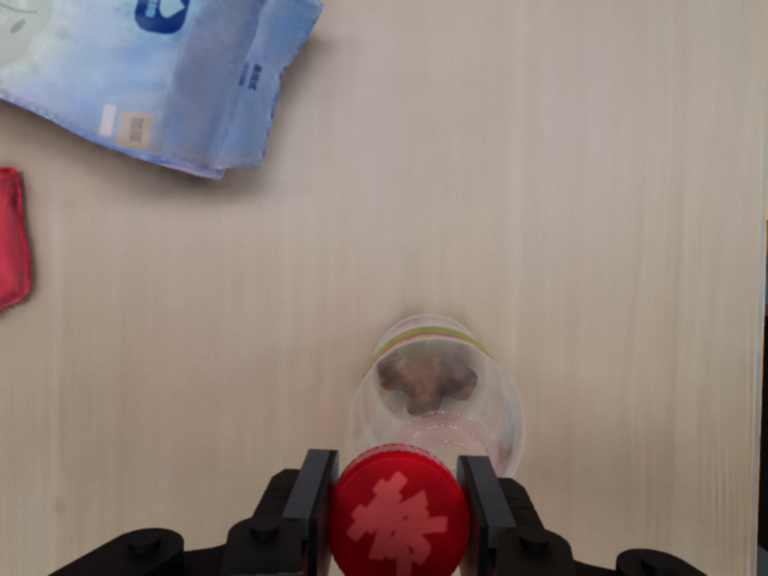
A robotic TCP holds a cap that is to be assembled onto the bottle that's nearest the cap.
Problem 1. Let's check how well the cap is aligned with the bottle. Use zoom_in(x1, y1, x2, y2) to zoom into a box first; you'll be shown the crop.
zoom_in(190, 246, 520, 576)
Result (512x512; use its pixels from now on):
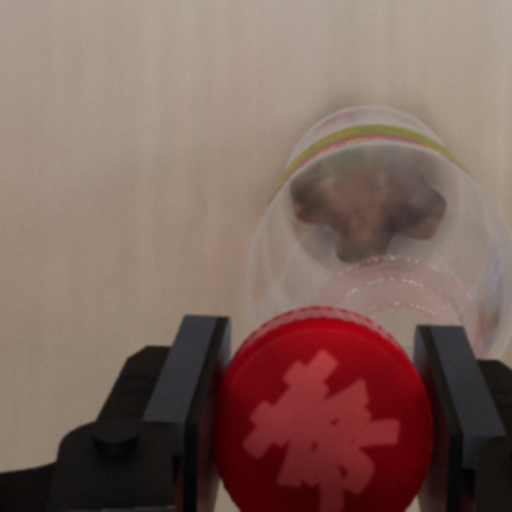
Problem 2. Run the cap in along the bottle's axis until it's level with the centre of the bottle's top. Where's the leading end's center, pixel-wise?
x=323, y=375
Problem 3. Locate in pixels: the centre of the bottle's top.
x=397, y=379
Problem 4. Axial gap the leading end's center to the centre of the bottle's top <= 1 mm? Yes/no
No
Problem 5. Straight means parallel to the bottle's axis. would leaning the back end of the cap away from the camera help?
yes
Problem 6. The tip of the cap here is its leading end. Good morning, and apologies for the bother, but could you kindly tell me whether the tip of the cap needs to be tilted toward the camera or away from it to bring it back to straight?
Toward
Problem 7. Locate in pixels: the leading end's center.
x=320, y=410
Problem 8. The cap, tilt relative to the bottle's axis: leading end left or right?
Left
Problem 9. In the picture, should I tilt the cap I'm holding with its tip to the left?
No
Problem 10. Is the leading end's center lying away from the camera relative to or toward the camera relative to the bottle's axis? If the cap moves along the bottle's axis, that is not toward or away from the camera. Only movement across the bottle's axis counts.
Toward
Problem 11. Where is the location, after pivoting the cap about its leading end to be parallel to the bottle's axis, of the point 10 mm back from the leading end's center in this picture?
x=318, y=438
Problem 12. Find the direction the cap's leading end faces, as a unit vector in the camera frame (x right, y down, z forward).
[0.01, 0.15, 0.99]
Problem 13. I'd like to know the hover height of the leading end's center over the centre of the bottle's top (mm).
15.0 mm
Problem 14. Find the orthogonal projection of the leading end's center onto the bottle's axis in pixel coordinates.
x=402, y=415
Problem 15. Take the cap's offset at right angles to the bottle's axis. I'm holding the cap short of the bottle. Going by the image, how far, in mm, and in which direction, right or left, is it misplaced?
11.6 mm, left
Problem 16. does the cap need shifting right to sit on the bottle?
yes
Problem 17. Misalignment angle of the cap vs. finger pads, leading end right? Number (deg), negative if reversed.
0.1
